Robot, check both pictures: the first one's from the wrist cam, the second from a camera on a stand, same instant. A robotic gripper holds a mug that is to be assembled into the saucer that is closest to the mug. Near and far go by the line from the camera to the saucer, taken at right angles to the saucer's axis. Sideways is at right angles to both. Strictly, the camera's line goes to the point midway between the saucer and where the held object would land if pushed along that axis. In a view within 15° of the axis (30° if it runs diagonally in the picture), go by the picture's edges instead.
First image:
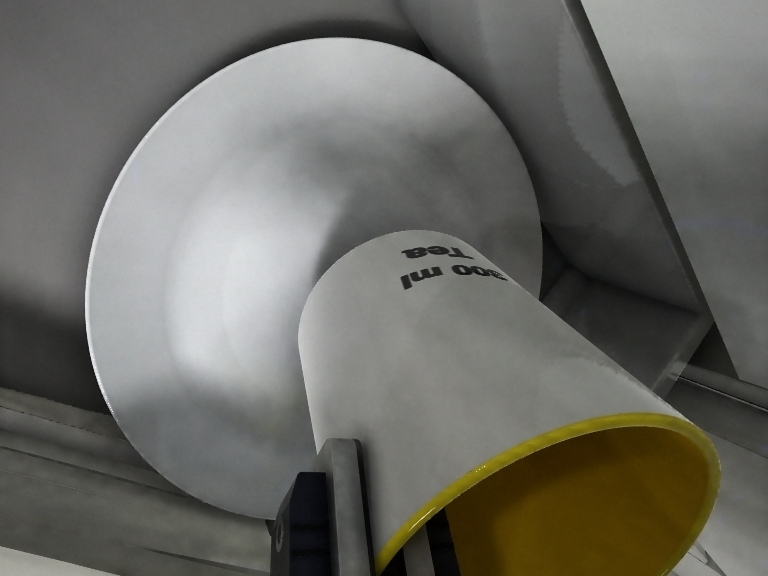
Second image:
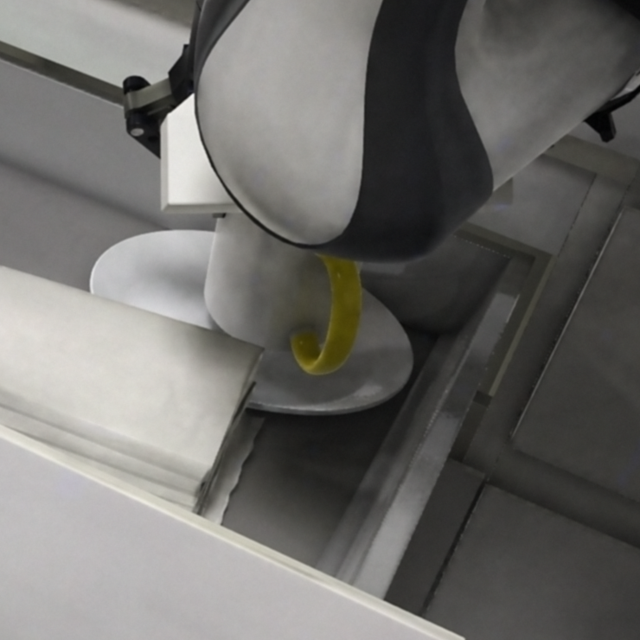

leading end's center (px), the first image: (402, 326)
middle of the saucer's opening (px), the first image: (373, 303)
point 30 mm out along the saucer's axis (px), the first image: (413, 326)
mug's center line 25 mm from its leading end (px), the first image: (425, 365)
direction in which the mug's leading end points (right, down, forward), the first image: [-0.27, -0.45, 0.85]
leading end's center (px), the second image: (274, 301)
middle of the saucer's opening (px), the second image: (253, 312)
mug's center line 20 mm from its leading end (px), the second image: (280, 276)
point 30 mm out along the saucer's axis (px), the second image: (267, 267)
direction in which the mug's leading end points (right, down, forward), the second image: [-0.08, 0.63, 0.77]
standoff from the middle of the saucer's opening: 12 mm
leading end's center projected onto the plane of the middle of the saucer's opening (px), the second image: (268, 319)
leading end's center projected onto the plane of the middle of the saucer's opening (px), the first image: (387, 317)
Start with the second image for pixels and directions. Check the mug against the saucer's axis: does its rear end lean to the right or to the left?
left
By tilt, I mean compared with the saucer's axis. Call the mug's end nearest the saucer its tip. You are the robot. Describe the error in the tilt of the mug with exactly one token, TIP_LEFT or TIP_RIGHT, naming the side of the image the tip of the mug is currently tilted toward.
TIP_RIGHT
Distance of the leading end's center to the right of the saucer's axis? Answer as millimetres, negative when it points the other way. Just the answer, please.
9
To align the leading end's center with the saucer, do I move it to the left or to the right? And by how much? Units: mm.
9 mm left
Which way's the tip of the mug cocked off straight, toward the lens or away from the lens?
Away
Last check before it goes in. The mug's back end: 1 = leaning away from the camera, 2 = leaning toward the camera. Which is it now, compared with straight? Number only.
2
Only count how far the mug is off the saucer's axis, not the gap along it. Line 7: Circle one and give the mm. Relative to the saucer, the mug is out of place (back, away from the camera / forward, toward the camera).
Forward, toward the camera, 2 mm
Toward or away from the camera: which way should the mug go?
Away from the camera
